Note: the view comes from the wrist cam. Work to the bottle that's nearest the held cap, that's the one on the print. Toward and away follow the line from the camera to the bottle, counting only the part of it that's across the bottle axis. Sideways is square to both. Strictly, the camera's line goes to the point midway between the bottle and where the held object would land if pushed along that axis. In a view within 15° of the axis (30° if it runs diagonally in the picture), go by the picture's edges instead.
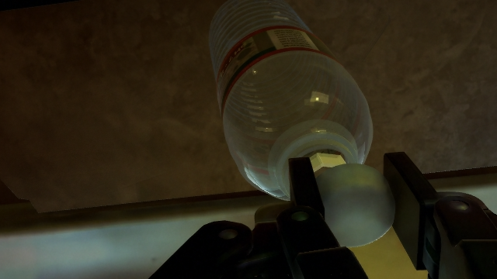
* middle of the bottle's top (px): x=326, y=189
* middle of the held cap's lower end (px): x=347, y=197
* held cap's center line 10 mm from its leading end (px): x=353, y=216
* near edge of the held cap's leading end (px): x=332, y=166
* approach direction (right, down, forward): [-0.13, -0.47, 0.87]
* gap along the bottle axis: 10.5 mm
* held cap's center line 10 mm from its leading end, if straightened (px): x=357, y=215
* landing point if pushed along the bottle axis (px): x=338, y=180

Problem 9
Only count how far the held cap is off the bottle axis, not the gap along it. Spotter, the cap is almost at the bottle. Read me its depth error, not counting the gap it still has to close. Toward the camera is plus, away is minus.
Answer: +1.4 mm

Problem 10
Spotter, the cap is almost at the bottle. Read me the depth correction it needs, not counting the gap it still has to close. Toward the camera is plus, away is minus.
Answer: -1.4 mm

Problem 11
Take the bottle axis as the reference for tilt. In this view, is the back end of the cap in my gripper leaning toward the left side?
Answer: Yes

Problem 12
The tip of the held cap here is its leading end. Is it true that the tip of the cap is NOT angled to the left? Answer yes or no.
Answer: yes
